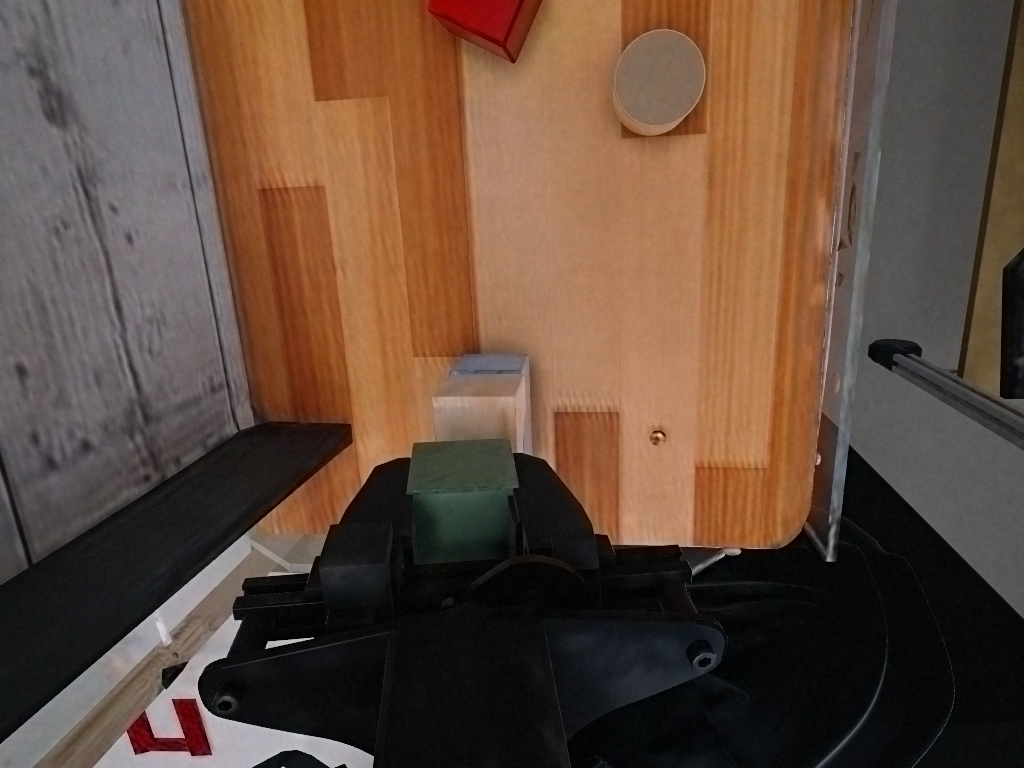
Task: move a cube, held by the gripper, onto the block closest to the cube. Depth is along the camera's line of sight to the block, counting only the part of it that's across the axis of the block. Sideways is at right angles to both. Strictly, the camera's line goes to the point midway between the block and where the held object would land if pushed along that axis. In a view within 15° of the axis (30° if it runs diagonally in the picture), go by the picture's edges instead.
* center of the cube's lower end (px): (463, 484)
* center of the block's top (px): (475, 439)
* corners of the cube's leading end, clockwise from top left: (412, 441), (509, 437), (511, 524), (419, 529)
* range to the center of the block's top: 22.1 cm
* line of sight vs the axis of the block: 24°
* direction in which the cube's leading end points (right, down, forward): [-0.09, -0.35, 0.93]
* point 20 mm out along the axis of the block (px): (463, 462)

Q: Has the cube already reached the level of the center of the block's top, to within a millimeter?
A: no
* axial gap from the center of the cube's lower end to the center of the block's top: 31.4 mm
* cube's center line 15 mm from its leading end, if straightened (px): (452, 507)
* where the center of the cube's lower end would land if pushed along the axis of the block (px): (482, 445)

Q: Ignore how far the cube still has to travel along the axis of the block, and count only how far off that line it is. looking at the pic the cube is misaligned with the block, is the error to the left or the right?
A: to the right

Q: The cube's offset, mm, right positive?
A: 3.2 mm

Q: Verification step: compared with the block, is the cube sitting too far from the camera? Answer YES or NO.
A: YES

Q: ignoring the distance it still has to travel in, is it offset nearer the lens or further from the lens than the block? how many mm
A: further from the lens, 0.7 mm

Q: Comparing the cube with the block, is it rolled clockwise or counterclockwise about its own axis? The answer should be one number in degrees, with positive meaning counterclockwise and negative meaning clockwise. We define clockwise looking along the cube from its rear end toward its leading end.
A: -2

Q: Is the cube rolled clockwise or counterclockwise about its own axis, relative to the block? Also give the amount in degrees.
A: clockwise, 2°

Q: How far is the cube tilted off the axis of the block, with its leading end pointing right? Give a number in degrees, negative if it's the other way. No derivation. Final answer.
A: -13

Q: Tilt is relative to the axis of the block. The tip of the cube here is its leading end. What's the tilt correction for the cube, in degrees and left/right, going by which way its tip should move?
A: 13° right
